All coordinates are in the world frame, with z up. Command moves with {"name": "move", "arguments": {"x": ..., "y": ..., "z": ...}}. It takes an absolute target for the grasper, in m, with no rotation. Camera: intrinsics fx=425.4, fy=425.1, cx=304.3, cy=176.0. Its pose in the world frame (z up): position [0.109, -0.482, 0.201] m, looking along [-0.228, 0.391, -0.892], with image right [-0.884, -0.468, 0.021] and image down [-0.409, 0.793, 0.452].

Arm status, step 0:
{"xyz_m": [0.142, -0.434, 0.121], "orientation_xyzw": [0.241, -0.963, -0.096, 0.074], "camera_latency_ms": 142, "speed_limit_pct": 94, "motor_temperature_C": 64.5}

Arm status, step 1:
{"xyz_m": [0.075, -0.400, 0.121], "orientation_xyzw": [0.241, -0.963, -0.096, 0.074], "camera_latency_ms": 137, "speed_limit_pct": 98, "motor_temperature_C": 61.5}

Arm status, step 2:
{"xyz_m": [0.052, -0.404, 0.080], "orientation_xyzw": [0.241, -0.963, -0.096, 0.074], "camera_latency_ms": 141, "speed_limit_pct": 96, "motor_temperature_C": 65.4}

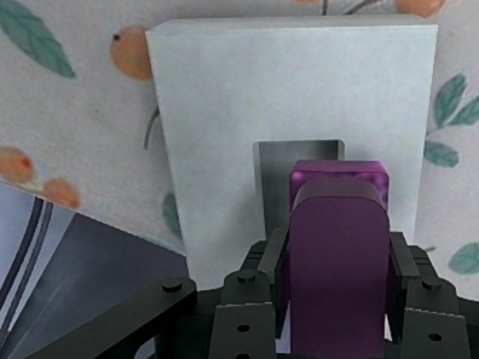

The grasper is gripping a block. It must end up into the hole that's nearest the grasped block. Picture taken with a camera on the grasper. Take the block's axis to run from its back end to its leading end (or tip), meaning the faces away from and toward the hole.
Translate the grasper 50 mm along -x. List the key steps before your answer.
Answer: Now at [0.052, -0.404, 0.080]
Move by [-0.050, 0.000, 0.000]
x: 0.052 - 0.050 = 0.002
y: -0.404 + 0.000 = -0.404
z: 0.080 + 0.000 = 0.080
Answer: {"name": "move", "arguments": {"x": 0.002, "y": -0.404, "z": 0.080}}

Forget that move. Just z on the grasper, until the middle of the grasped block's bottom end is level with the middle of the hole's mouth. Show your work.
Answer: Now at [0.052, -0.404, 0.080]
Move by [0.000, 0.000, -0.015]
x: 0.052 + 0.000 = 0.052
y: -0.404 + 0.000 = -0.404
z: 0.080 - 0.015 = 0.065
Answer: {"name": "move", "arguments": {"x": 0.052, "y": -0.404, "z": 0.065}}

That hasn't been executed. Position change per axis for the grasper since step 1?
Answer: [-0.023, -0.004, -0.041]
